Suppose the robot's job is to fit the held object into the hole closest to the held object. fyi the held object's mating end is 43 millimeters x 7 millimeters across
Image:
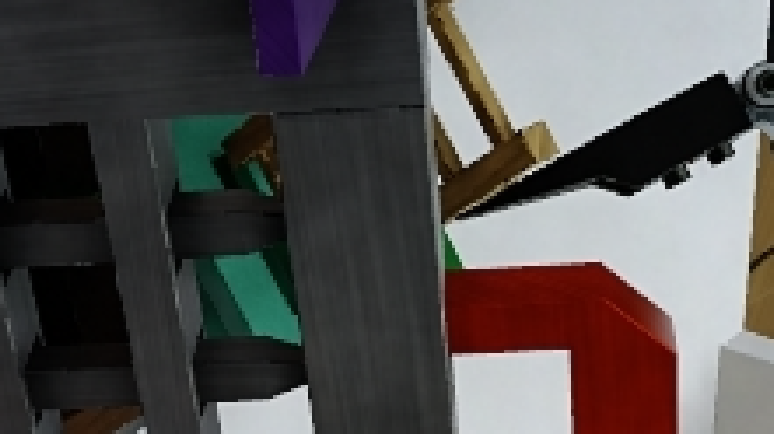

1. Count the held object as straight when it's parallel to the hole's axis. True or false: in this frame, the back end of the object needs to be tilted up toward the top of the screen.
False

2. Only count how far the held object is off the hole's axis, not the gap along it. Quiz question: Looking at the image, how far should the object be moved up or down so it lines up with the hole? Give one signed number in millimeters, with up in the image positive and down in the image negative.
+5 mm

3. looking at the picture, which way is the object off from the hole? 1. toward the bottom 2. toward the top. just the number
1

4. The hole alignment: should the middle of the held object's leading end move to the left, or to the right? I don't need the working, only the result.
Right

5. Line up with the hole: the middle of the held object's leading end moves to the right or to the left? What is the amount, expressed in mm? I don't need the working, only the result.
Right, 5 mm

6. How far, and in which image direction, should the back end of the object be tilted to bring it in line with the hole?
11° to the left

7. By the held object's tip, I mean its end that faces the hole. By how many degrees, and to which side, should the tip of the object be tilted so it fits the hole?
11° to the right
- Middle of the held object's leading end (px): (275, 222)
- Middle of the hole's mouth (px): (263, 229)
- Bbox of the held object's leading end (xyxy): [219, 134, 330, 312]
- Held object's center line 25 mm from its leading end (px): (328, 182)
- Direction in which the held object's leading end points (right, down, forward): [-0.53, 0.29, 0.80]
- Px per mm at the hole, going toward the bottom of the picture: 4.0
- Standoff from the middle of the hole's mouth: 25 mm
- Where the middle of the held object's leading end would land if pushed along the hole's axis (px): (245, 248)
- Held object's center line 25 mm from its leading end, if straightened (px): (307, 194)
